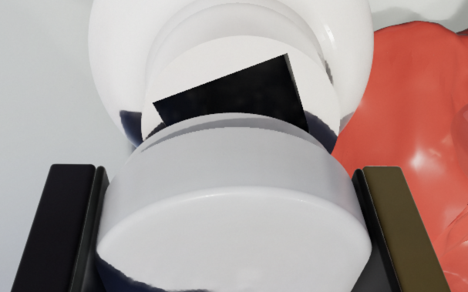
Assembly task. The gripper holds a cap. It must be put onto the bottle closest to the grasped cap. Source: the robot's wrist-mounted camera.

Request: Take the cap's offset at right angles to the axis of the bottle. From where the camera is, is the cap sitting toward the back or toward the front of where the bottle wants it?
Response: back
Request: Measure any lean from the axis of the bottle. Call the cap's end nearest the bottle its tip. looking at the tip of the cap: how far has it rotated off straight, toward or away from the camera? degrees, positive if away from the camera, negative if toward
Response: -7°
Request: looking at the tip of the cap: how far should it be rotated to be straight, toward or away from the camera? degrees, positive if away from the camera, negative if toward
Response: +7°
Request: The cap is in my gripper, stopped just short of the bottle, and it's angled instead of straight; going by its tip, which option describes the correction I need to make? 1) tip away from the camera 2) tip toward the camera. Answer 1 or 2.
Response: 1
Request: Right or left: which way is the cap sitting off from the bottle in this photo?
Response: left
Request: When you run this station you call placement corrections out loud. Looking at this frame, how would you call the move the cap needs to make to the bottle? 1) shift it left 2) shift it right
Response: 2
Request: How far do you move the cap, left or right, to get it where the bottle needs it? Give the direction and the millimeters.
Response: 2.9 mm right
